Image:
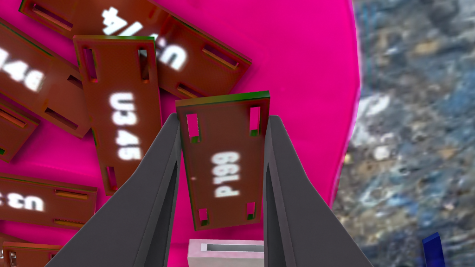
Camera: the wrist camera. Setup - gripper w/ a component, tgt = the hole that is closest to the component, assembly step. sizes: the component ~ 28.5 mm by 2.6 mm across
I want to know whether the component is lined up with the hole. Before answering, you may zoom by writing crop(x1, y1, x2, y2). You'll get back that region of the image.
crop(100, 17, 350, 267)
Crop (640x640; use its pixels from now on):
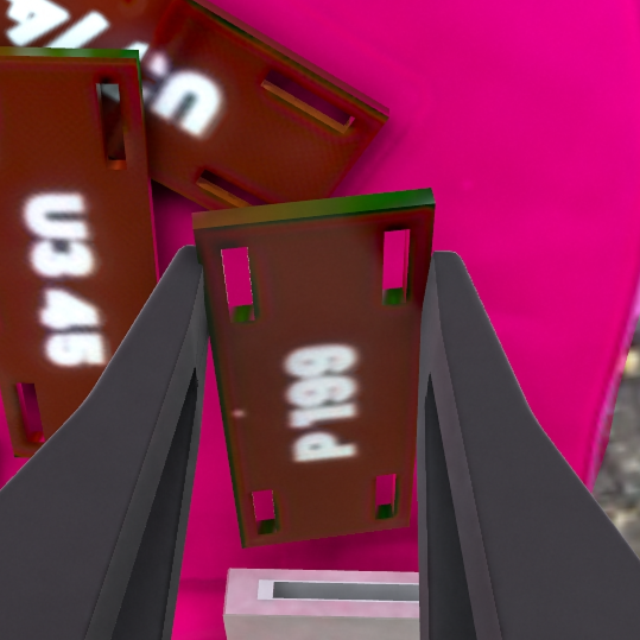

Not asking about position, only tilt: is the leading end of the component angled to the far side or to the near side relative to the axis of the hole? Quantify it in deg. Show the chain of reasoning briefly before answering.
Leading end at (325, 530)
50 mm back along its center line: (319, 357)
If it were straight, that would be at (317, 339)
The difference has a component of 18.0 px to the near side
At about 5.58 px/mm, that's 18.0 / 5.58 = 3.2 mm
Its back end leans asin(3.2 / 50) = 4° that way, so its leading end points to the far side
Answer: far side, 4°

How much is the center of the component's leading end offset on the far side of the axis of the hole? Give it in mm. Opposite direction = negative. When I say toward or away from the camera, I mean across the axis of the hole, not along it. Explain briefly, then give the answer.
Leading end at (325, 530), hole at (354, 591)
Gap along the axis ≈ 18.0 mm
Pushed straight in, it lands at (327, 583)
Its miss has a component of 8.7 px to the far side
Scale that way ≈ 5.01 px/mm
Offset = 8.7 / 5.01 = 1.7 mm
Answer: 1.7

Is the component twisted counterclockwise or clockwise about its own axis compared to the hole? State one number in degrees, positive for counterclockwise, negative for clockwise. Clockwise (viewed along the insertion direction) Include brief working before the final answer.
Across its leading end, its midline runs from (241, 541) to (408, 519)
Matched to the hole, that would run from (241, 528) to (409, 532)
So it's rolled about 10° counterclockwise
Answer: 10

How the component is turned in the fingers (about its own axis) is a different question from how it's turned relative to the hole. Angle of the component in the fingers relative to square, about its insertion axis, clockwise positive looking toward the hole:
-10°

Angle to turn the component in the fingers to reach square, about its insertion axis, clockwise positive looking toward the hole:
+10°
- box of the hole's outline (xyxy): [272, 581, 435, 601]
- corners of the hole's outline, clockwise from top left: (273, 581), (435, 585), (435, 601), (272, 598)
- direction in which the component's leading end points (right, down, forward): [0.00, 0.62, 0.78]
